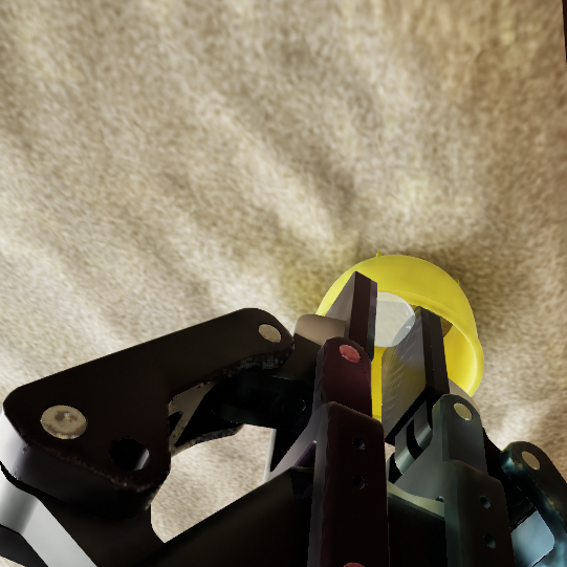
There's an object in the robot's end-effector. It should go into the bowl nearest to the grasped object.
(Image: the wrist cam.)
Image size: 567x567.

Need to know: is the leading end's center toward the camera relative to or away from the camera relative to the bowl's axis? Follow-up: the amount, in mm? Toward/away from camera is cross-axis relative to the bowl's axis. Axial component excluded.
toward, 27 mm

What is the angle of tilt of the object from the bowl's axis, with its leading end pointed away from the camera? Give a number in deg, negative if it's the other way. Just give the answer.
1

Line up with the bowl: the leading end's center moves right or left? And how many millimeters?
right, 5 mm

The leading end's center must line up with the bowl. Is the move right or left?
right
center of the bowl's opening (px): (390, 365)
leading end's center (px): (383, 312)
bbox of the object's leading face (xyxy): [352, 288, 415, 335]
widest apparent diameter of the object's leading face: 63 px
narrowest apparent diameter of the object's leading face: 47 px
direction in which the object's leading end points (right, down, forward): [0.12, -0.67, 0.73]
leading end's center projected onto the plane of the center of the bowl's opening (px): (385, 301)
